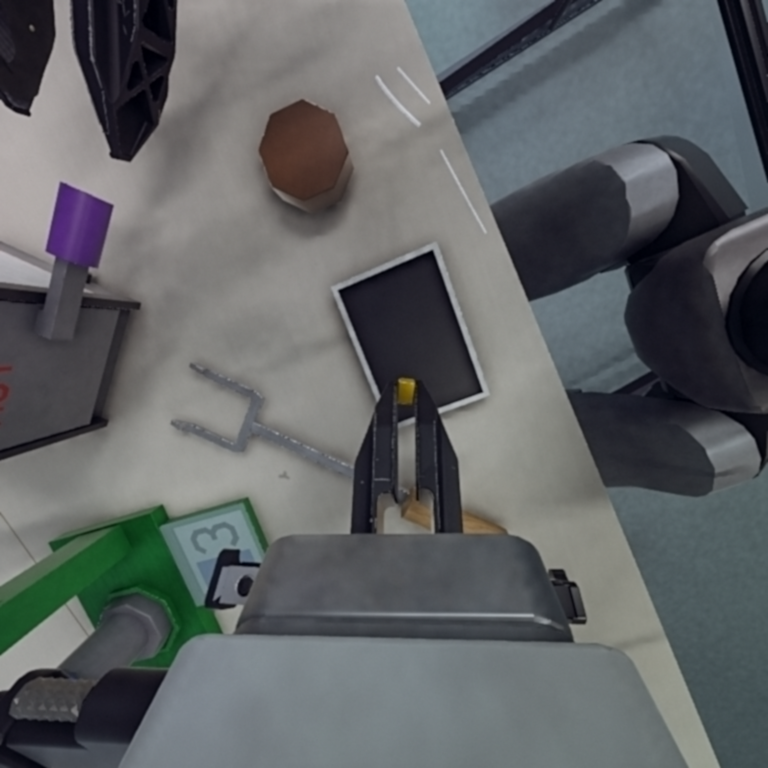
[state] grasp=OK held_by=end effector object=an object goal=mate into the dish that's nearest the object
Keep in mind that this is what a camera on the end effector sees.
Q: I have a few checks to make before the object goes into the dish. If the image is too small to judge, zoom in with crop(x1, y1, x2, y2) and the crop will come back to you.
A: crop(250, 200, 640, 590)
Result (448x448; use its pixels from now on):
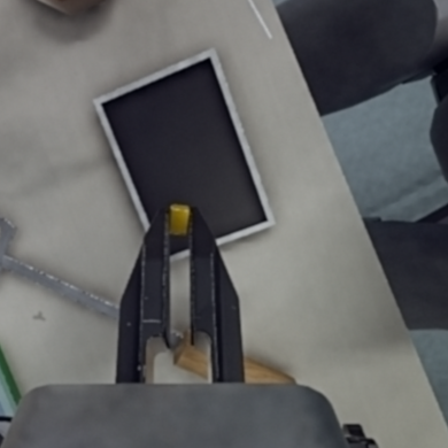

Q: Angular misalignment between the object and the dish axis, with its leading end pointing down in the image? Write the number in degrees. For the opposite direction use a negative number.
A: -1

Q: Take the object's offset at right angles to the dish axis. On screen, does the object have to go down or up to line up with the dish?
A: Up

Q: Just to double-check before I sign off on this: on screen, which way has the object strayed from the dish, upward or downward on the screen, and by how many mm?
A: Downward, 22 mm

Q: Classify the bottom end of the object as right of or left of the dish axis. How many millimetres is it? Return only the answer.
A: left, 3 mm

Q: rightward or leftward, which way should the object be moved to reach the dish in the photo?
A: rightward

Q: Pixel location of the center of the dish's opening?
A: [185, 163]

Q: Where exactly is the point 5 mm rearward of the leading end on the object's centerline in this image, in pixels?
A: [179, 220]

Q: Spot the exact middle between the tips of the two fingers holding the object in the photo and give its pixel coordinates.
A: [178, 211]

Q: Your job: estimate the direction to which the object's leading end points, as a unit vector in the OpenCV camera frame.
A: [0.08, -0.19, 0.98]

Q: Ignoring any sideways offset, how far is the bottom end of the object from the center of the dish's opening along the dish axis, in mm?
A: Can't tell exactly when looking along the axis: probably 26 to 45 mm. A side view would help.

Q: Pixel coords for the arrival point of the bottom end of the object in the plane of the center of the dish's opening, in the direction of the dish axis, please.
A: [179, 206]
